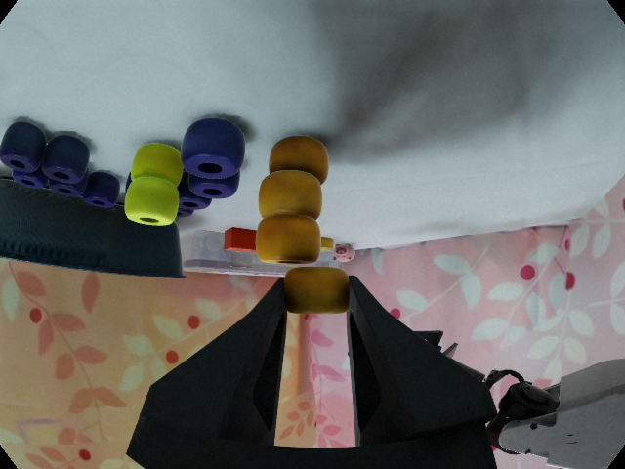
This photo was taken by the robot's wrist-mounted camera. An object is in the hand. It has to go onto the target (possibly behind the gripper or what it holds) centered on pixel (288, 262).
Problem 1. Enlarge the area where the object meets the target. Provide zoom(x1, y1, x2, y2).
zoom(230, 190, 420, 380)
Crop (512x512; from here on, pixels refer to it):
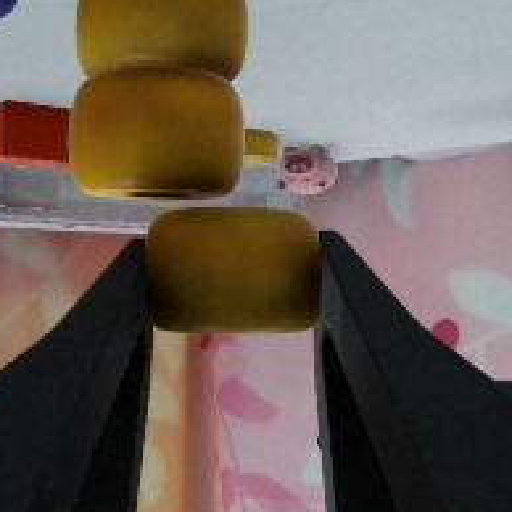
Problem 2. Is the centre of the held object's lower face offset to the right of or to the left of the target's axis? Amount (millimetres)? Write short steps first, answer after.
Leading end at (234, 215), target at (156, 195)
Gap along the axis ≈ 3.2 mm
Pushed straight on, it lands at (234, 195)
Its miss has a component of 77.8 px to the right
Scale that way ≈ 6.26 px/mm
Offset = 77.8 / 6.26 = 12.4 mm
Answer: 12.4 mm right
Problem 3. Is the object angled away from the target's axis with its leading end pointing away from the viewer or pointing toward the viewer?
away
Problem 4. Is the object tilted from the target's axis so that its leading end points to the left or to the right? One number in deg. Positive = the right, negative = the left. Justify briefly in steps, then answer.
Leading end at (234, 215)
10 mm back along its center line: (233, 277)
If it were straight, that would be at (234, 277)
The difference has a component of 0.9 px to the left
At about 6.34 px/mm, that's 0.9 / 6.34 = 0.1 mm
Its back end leans asin(0.1 / 10) = 1° that way, so its leading end points to the right
Answer: 1
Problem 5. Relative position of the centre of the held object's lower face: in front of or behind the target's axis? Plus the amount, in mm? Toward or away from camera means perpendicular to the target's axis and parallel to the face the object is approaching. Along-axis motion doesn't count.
Hard to tell from this view: probably between 14.0 mm in front and 4.0 mm behind. I'd look again from closer, or from another side.
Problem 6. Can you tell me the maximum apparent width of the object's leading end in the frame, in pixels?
162
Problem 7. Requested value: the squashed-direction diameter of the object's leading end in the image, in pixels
19
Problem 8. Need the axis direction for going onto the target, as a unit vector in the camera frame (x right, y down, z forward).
[0.00, -0.98, 0.19]
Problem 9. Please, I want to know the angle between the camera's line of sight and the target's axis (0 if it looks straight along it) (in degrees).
85
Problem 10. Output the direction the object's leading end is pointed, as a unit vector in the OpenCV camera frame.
[0.01, -0.97, 0.25]
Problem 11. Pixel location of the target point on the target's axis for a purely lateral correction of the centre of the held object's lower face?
(156, 215)
